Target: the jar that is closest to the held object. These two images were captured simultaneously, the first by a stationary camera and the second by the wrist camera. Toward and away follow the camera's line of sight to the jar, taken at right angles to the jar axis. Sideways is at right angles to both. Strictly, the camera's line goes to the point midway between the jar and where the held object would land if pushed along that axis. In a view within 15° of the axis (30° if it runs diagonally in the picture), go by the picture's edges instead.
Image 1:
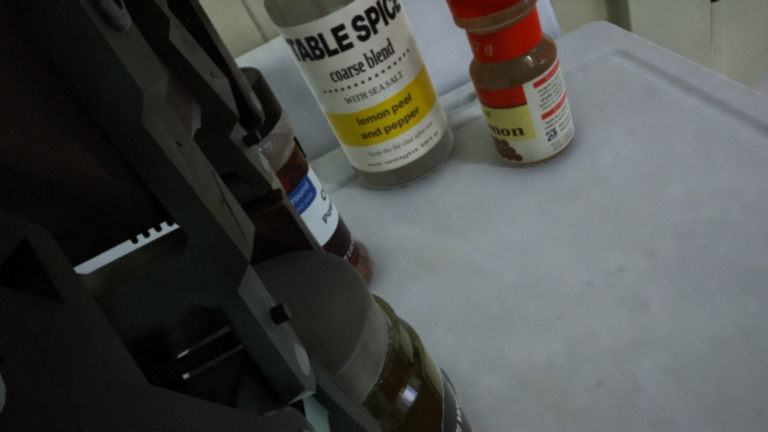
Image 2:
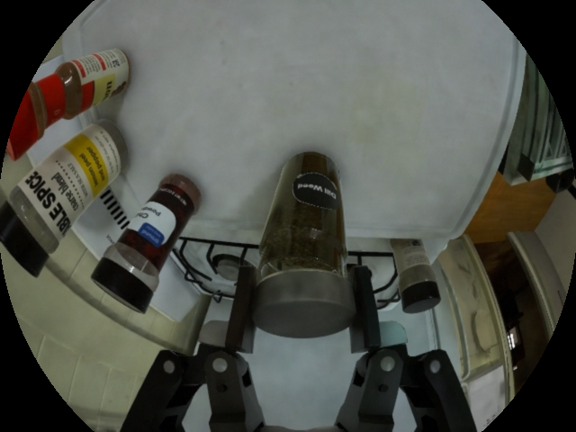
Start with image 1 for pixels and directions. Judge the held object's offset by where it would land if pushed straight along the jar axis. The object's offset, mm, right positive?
-5.8 mm

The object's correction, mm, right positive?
5.8 mm

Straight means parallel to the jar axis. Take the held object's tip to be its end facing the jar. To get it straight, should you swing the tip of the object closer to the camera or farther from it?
closer

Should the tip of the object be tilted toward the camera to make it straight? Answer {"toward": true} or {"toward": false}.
{"toward": true}

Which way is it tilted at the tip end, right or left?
left

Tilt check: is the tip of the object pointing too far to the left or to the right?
left

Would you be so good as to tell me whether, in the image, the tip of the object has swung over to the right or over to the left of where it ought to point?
It has swung 2.8° over to the left.
